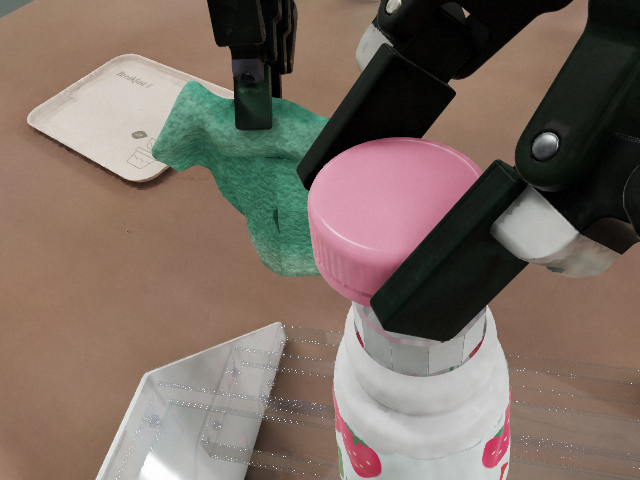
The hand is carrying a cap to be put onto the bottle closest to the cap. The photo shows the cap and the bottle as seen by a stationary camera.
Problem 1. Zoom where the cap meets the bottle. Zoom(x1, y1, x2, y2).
zoom(240, 90, 520, 370)
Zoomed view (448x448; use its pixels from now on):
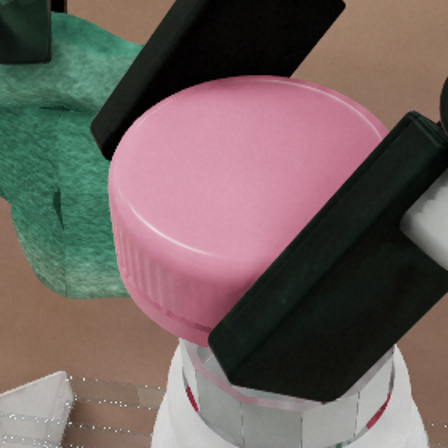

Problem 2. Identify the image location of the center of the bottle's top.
(286, 316)

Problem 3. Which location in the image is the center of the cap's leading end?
(253, 241)

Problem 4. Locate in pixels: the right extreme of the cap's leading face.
(394, 241)

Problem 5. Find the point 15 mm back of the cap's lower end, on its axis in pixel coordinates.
(254, 166)

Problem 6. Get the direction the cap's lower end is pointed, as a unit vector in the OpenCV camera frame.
[0.09, 0.68, 0.73]

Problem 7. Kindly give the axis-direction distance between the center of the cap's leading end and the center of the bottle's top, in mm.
16.9 mm

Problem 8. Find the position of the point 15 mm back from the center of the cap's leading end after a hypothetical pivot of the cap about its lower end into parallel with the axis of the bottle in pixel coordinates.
(250, 168)

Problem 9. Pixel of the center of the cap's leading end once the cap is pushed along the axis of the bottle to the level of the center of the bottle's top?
(256, 311)

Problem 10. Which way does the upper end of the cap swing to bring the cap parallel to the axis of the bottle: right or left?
left

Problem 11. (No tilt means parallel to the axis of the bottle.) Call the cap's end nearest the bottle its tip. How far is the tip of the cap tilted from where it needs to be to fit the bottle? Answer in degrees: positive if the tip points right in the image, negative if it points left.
-2°

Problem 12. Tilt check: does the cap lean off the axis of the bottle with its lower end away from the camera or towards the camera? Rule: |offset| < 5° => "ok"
ok

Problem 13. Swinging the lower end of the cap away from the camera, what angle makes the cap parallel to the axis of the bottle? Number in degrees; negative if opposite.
1

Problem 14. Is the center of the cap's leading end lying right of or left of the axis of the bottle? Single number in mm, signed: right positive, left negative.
-4.6

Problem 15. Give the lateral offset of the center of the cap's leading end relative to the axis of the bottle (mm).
4.7 mm
